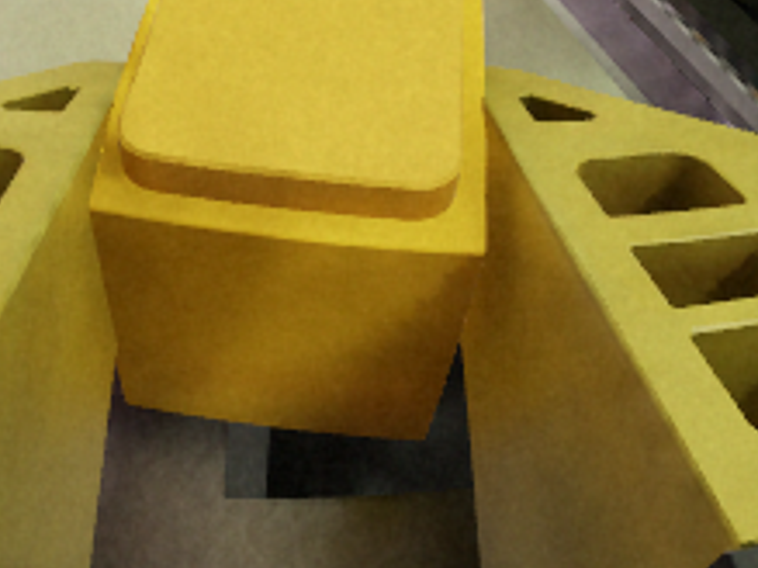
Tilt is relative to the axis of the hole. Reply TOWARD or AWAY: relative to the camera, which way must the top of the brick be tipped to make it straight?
AWAY

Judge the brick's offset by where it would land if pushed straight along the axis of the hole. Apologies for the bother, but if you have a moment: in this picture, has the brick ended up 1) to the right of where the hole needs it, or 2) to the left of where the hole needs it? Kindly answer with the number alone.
2

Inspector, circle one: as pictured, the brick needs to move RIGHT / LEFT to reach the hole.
Right

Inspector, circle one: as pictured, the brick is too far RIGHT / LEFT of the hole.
Left

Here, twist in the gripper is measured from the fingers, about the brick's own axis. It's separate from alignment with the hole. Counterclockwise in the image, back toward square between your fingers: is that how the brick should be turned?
Yes

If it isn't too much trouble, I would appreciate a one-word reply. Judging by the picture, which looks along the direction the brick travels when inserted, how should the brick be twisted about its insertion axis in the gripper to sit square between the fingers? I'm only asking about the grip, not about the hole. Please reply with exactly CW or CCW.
CCW

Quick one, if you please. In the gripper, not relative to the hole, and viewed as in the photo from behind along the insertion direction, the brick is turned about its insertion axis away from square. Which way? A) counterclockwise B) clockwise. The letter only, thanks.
B

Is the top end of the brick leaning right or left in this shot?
Right.

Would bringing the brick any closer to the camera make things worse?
No

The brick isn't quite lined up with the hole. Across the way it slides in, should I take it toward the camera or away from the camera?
toward

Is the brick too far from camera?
Yes

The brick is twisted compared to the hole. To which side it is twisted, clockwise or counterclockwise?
Clockwise

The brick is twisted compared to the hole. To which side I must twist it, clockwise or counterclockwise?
Counterclockwise
